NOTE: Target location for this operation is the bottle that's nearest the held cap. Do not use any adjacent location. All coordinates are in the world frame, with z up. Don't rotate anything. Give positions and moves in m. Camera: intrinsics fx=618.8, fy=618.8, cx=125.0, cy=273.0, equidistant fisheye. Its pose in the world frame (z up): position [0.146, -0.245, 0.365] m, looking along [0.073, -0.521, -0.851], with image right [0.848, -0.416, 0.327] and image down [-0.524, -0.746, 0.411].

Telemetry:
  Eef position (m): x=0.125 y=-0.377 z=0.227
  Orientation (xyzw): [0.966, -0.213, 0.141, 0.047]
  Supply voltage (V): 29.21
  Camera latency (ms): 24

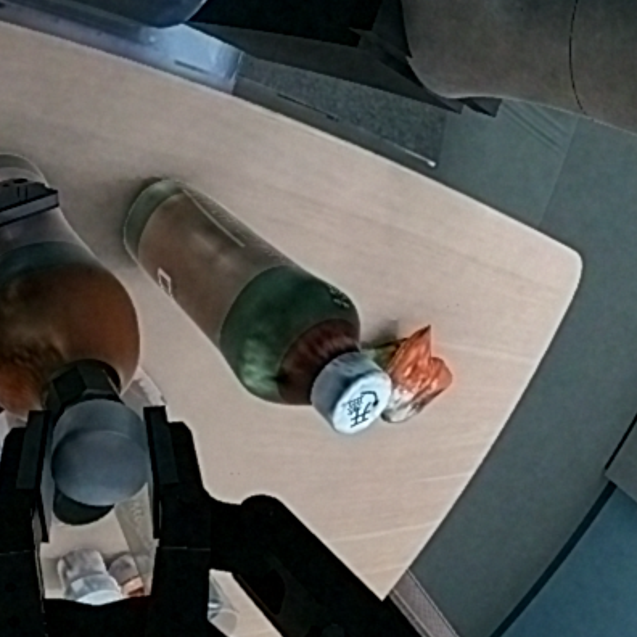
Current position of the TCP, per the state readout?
x=0.125 y=-0.377 z=0.227
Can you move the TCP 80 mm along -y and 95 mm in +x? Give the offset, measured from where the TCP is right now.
x=0.095 y=-0.080 z=0.000
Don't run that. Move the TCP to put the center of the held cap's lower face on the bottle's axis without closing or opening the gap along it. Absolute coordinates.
x=0.125 y=-0.372 z=0.227
